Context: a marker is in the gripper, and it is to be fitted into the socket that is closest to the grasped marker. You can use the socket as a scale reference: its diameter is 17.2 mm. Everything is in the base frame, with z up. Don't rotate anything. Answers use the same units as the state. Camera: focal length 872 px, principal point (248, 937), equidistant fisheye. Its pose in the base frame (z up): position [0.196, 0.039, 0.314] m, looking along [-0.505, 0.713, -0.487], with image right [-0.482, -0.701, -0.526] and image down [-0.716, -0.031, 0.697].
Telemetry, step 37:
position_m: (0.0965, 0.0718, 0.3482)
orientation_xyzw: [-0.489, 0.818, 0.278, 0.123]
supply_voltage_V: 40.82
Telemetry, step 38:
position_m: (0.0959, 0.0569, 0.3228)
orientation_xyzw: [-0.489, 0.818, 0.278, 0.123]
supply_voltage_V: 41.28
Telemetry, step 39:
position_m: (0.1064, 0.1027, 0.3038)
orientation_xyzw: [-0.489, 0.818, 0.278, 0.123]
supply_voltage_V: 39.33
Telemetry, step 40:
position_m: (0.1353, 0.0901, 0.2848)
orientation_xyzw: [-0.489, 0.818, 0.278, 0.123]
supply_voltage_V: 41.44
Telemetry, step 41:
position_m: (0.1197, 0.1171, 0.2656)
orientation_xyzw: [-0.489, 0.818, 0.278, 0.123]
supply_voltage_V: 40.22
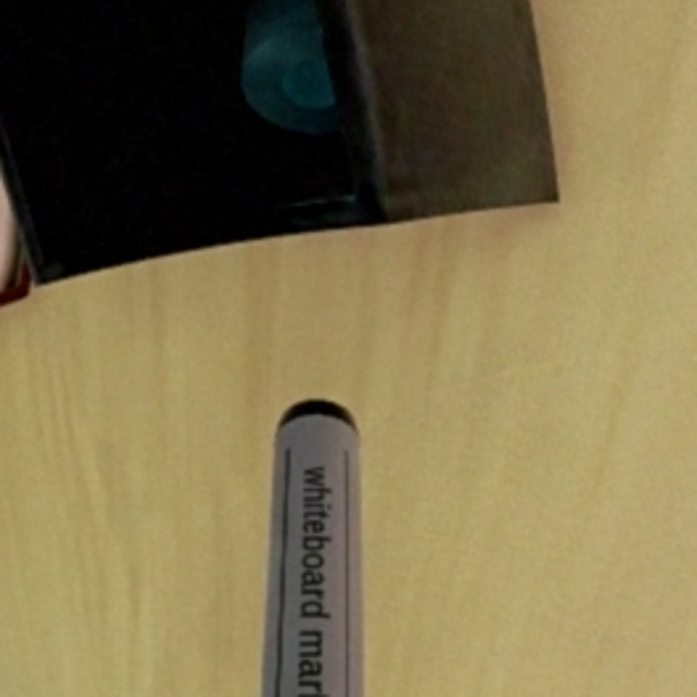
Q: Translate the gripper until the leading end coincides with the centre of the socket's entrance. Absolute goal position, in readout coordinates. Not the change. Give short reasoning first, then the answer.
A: Now at (0.1197, 0.1171, 0.2656)
Move by (0.0838, 0.0024, -0.0882)
x: 0.1197 + 0.0838 = 0.2035
y: 0.1171 + 0.0024 = 0.1195
z: 0.2656 - 0.0882 = 0.1774
Answer: (0.2035, 0.1195, 0.1774)
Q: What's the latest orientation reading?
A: [-0.489, 0.818, 0.278, 0.123]
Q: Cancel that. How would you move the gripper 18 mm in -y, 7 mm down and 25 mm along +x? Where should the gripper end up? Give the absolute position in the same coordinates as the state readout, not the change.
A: (0.1447, 0.0991, 0.2586)
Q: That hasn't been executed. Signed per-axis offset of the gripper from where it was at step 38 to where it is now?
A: (0.0238, 0.0602, -0.0572)
